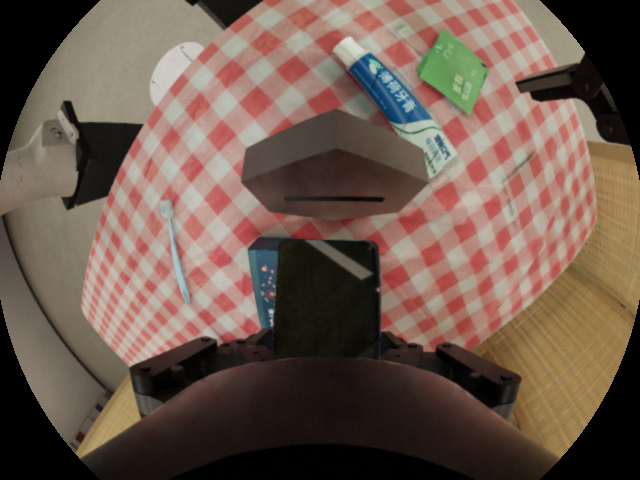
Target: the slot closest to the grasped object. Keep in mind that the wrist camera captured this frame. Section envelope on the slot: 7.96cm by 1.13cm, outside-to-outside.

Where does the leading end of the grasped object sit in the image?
(328, 240)
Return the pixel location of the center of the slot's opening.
(334, 198)
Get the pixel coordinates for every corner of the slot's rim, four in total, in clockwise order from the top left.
(283, 196), (386, 197), (383, 202), (286, 201)
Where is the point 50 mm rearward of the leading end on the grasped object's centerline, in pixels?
(327, 307)
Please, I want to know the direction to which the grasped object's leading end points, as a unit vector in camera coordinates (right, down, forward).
[0.03, -0.93, 0.37]
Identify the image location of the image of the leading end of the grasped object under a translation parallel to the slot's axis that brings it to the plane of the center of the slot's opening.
(328, 198)
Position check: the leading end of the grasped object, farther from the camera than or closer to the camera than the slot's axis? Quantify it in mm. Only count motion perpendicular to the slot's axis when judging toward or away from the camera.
Can't tell exactly from this view: somewhere between 5.0 mm closer and 6.0 mm farther. A closer look or another angle would help.
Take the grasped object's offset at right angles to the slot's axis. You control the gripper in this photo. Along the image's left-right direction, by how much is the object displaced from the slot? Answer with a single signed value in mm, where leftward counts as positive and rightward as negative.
+5.0 mm
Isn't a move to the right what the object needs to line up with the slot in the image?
Yes
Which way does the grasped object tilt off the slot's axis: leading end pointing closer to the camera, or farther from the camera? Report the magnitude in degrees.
Farther, 13°
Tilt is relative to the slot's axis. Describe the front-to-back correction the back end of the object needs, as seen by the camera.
Leaning away from the camera
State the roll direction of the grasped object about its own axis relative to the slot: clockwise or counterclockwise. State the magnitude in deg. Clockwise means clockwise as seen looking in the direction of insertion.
Clockwise, 1°
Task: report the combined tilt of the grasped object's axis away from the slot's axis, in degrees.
13°
